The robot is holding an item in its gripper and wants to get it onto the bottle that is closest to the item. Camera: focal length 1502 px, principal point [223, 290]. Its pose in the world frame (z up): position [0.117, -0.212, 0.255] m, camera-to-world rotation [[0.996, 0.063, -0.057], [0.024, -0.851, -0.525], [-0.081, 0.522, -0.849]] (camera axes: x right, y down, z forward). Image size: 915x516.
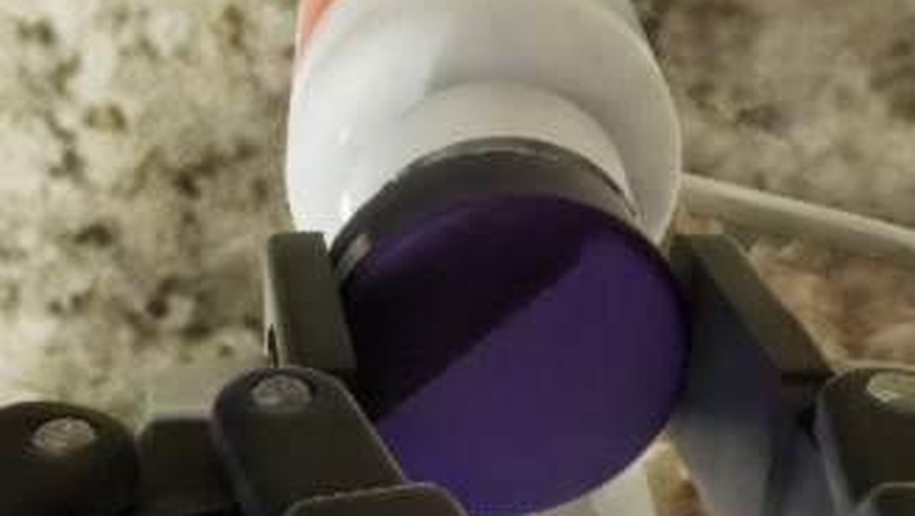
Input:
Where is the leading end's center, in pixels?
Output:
[481, 309]

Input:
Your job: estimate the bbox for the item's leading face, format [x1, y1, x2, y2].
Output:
[308, 147, 653, 454]

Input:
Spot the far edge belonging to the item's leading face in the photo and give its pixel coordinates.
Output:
[501, 451]

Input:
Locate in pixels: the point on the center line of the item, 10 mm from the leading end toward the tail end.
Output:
[500, 352]

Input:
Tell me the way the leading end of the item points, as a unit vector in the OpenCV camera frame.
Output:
[-0.05, -0.46, 0.89]

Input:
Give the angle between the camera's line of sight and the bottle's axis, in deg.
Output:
31

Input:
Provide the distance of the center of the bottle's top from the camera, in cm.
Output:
17.7 cm

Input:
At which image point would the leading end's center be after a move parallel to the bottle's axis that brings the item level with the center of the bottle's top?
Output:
[479, 291]

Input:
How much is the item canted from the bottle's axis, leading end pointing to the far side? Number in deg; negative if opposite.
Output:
3

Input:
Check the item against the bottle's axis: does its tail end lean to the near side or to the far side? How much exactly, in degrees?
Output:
3 degrees to the near side

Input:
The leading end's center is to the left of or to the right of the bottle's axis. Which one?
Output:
Left

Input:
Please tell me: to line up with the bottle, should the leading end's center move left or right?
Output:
Right

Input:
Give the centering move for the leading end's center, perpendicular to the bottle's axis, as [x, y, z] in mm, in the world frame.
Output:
[1.5, 3.2, 0.0]

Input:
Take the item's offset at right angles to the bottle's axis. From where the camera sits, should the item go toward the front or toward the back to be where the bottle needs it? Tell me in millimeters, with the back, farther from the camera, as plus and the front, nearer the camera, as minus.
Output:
-3 mm

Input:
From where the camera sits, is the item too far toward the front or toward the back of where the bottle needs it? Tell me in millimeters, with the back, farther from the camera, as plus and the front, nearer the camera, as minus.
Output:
+3 mm

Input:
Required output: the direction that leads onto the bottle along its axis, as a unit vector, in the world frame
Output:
[0.00, 0.00, -1.00]

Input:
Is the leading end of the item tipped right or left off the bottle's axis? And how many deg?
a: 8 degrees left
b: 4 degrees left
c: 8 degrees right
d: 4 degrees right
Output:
a

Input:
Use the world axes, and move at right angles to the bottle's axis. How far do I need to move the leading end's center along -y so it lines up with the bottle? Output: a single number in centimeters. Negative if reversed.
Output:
-0.3
